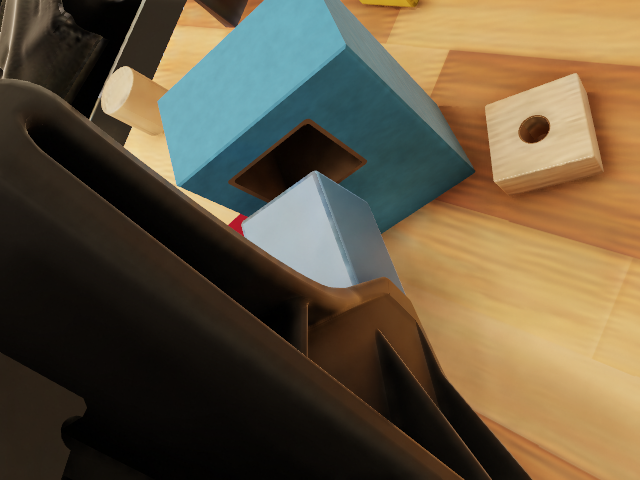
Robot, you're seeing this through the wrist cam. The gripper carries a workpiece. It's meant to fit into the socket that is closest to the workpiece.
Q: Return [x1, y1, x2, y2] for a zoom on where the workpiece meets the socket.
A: [130, 70, 430, 370]
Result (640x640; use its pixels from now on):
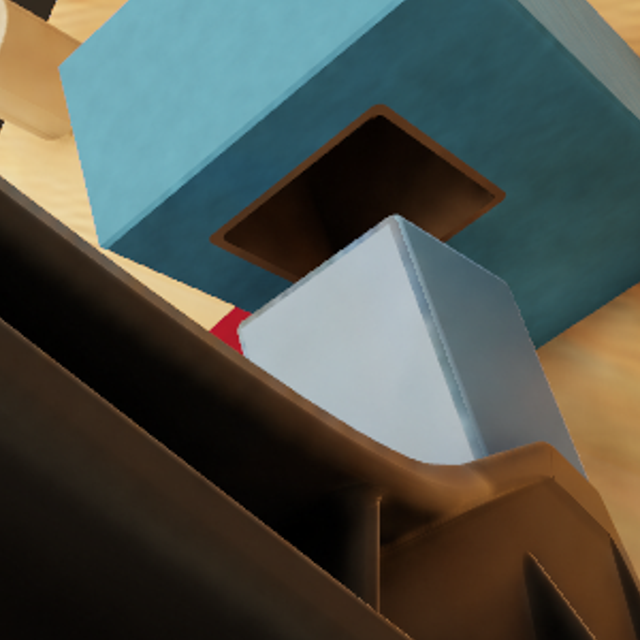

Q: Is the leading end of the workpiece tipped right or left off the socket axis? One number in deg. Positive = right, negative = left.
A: 1

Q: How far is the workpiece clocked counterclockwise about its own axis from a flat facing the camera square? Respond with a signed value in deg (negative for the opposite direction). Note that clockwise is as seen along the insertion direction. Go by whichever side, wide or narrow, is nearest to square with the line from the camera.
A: 28

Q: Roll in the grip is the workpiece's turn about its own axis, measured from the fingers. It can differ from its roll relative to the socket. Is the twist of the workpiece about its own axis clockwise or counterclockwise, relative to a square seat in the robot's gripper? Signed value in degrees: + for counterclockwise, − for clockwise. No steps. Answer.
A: 1

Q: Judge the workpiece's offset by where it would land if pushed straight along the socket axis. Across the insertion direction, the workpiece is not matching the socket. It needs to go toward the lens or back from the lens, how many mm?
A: Toward the lens, 2 mm.

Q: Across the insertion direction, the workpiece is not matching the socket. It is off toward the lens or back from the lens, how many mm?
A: Back from the lens, 2 mm.

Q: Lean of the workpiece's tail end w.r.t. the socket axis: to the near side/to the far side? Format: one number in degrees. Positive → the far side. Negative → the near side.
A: 1
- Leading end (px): [374, 300]
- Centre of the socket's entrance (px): [363, 217]
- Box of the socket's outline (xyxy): [219, 111, 497, 303]
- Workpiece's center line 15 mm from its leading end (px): [406, 393]
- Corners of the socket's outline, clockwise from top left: [219, 238], [377, 111], [497, 197], [351, 303]
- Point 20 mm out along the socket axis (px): [406, 331]
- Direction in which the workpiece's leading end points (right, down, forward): [-0.28, -0.82, 0.49]
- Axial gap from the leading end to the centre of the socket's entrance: 12 mm
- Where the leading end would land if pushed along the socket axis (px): [349, 230]
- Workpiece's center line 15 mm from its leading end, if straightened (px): [408, 392]
